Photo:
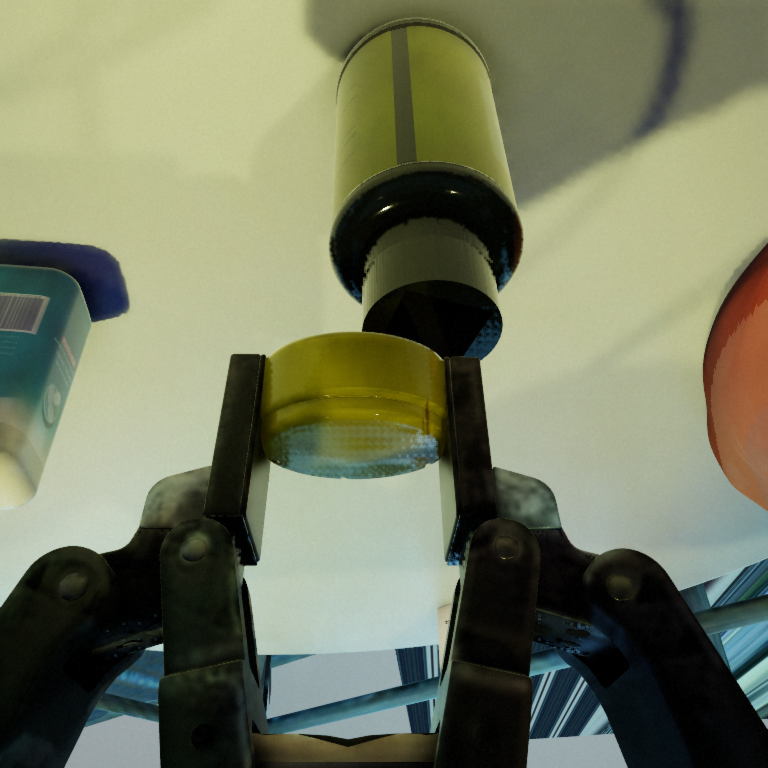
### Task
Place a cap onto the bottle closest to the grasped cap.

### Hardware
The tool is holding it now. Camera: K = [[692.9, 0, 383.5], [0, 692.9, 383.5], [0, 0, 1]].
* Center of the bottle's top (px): x=431, y=331
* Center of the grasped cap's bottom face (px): x=354, y=376
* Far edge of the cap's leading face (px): x=360, y=412
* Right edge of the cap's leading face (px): x=447, y=374
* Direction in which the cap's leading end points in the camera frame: [-0.01, -0.91, 0.42]
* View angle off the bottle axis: 47°
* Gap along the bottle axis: 15 mm
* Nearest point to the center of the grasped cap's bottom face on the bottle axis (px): x=436, y=383
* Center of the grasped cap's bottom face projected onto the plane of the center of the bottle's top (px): x=355, y=324
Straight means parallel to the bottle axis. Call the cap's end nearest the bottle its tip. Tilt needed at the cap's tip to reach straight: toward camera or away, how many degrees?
Away, 13°
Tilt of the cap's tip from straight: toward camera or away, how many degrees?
Toward, 13°
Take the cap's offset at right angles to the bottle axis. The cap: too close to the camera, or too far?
Too close
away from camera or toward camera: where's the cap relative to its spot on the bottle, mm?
toward camera, 3 mm
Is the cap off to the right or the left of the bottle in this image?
The left
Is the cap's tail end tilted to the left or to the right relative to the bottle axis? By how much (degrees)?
0°
